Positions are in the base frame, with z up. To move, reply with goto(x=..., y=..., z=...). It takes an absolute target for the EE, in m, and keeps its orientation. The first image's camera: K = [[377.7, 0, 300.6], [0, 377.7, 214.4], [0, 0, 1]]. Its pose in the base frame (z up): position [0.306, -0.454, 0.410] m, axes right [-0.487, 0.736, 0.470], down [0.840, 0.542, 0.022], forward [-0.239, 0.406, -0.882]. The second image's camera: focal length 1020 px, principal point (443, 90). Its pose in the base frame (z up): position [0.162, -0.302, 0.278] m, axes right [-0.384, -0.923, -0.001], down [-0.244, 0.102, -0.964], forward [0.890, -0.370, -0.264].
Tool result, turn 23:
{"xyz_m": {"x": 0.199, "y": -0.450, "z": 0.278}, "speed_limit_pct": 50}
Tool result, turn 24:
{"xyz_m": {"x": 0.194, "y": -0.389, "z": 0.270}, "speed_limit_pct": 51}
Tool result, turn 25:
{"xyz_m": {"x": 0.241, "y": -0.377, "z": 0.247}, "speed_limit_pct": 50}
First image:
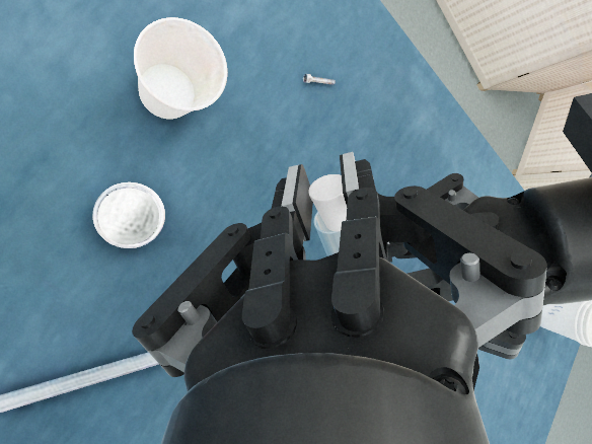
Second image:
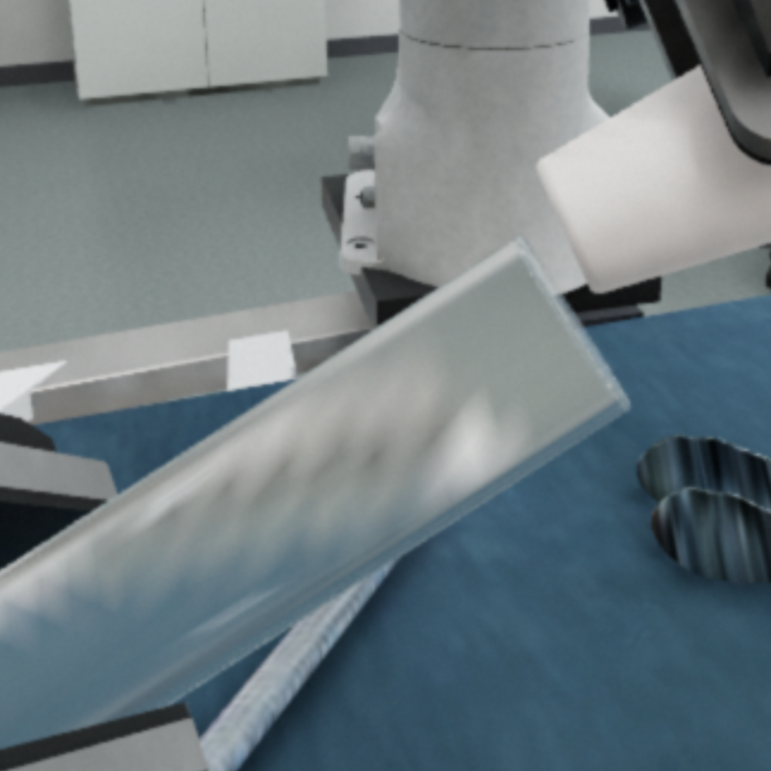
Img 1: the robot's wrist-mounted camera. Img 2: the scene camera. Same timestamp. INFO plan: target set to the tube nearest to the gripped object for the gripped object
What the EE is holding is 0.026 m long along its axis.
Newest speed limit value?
50%
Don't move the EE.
goto(x=0.241, y=-0.377, z=0.247)
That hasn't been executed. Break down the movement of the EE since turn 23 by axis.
{"x": 0.042, "y": 0.073, "z": -0.031}
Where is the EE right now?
{"x": 0.241, "y": -0.377, "z": 0.247}
